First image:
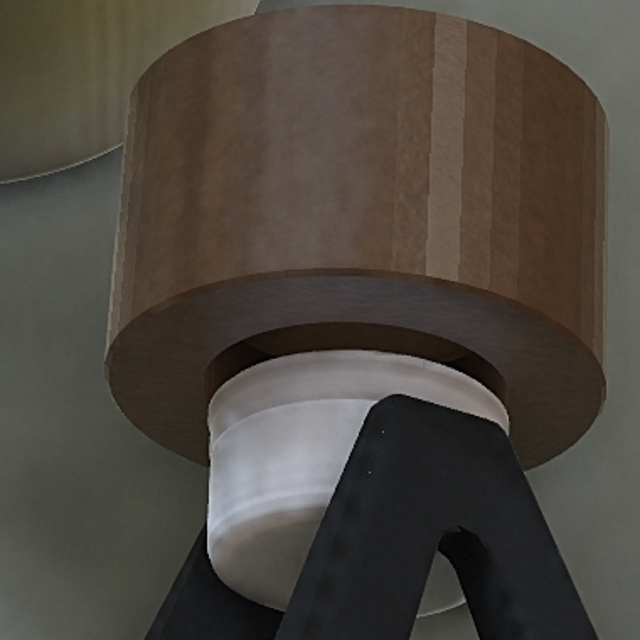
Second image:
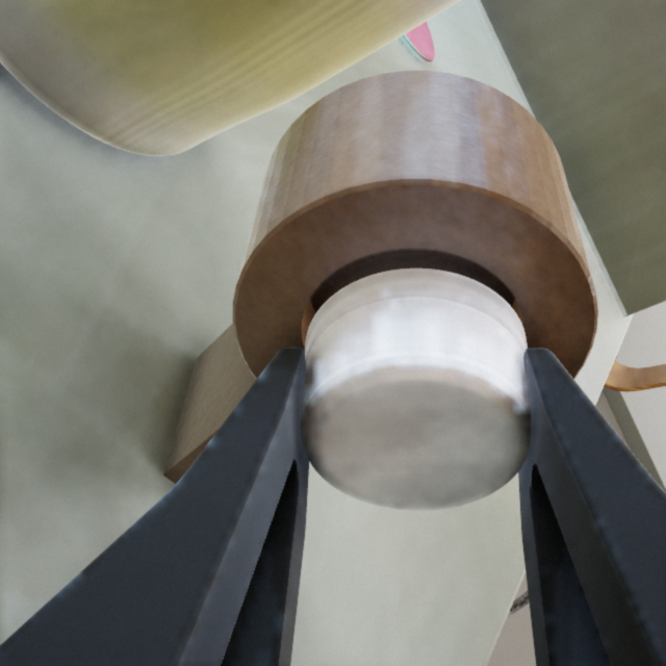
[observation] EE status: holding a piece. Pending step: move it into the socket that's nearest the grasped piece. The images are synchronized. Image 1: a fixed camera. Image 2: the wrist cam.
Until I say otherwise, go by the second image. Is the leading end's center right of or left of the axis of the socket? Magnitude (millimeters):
right, 0.5 mm
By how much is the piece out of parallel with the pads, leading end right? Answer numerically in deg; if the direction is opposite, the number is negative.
0
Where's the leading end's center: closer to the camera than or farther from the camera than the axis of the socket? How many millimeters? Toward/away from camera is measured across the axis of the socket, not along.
farther, 0.3 mm
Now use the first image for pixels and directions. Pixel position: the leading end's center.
(359, 416)
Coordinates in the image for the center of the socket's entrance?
(355, 392)
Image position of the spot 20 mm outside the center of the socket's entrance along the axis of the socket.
(346, 567)
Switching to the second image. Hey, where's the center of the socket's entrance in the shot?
(410, 337)
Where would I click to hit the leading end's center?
(414, 352)
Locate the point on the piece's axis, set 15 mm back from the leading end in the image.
(415, 433)
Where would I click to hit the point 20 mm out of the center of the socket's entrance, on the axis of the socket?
(410, 444)
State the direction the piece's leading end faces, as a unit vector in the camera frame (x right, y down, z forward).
[0.07, -0.68, 0.73]
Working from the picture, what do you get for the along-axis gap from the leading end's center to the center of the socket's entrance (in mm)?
2.9 mm
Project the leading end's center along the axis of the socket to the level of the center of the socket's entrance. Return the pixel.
(414, 338)
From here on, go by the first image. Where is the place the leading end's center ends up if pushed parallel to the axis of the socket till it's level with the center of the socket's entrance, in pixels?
(360, 391)
